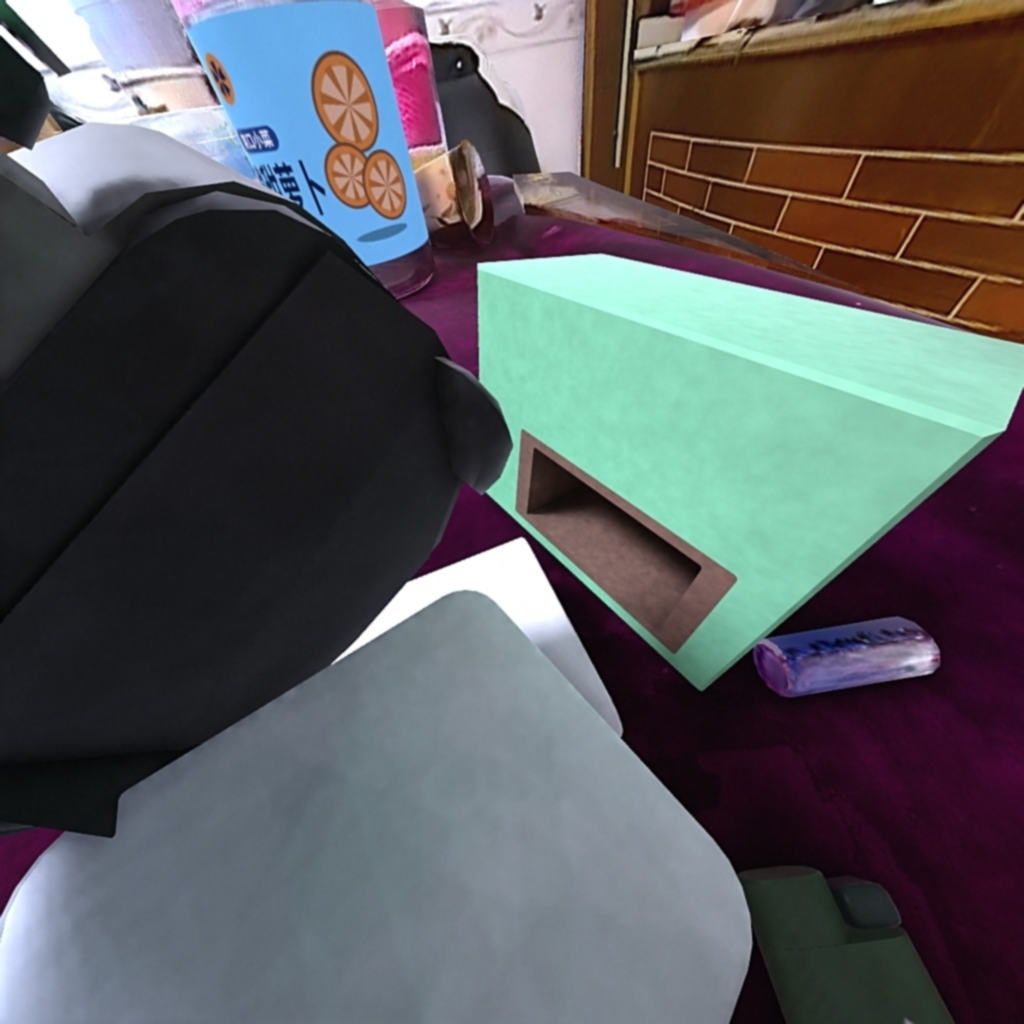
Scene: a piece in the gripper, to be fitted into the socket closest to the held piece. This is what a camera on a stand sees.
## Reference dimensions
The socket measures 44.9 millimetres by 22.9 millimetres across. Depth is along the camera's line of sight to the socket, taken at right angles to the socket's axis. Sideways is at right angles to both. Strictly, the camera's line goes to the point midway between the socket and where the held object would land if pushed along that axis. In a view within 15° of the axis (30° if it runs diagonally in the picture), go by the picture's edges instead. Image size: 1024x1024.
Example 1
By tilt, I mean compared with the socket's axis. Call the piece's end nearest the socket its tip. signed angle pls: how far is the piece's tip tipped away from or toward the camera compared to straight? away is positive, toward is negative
+3.8°

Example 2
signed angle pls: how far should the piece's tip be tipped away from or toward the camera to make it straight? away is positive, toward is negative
-3.8°

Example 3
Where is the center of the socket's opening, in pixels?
(592, 534)

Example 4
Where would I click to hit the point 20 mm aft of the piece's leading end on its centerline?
(444, 856)

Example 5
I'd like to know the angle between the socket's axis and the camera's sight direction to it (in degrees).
52.3

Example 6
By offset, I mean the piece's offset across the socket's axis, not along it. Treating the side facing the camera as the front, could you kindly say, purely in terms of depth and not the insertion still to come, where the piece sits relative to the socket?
In front of it

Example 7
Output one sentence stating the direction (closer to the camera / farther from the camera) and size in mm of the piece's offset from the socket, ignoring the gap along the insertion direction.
The piece is 10.3 mm closer to the camera.

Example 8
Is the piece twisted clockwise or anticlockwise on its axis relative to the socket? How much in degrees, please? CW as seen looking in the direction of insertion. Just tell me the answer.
1.5 degrees clockwise

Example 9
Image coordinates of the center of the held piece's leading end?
(565, 724)

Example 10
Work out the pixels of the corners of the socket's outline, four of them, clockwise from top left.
(533, 446), (703, 567), (658, 631), (526, 514)

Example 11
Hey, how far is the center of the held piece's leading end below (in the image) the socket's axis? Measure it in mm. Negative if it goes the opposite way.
22.4

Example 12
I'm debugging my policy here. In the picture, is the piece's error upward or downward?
Downward

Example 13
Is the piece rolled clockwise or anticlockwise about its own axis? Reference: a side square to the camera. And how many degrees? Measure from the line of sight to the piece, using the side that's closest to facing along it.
3.0 degrees anticlockwise

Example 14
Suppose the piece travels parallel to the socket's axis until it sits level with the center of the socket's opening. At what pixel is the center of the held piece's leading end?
(694, 600)

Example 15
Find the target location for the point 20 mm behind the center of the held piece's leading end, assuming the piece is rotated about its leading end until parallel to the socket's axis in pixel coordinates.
(439, 845)
